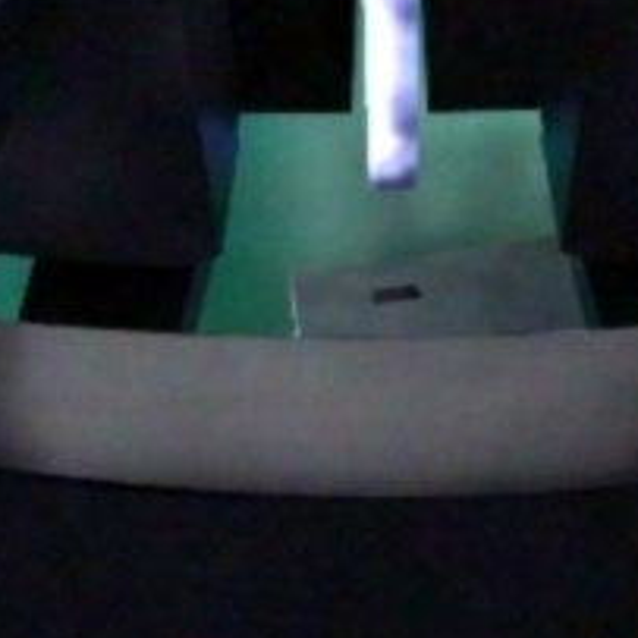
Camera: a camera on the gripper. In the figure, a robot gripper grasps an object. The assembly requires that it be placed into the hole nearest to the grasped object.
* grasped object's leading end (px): (393, 185)
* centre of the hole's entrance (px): (396, 294)
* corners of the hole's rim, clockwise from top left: (371, 290), (417, 284), (421, 297), (374, 304)
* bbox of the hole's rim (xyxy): [371, 284, 421, 304]
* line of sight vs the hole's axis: 39°
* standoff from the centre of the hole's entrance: 23.2 mm
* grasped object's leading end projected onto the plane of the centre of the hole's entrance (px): (393, 285)

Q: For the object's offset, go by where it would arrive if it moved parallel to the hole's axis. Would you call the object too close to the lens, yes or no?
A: No

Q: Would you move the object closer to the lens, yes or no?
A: Yes

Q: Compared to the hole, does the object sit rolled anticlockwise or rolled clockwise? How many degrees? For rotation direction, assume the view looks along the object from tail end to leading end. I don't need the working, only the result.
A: clockwise, 10°
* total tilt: 1°
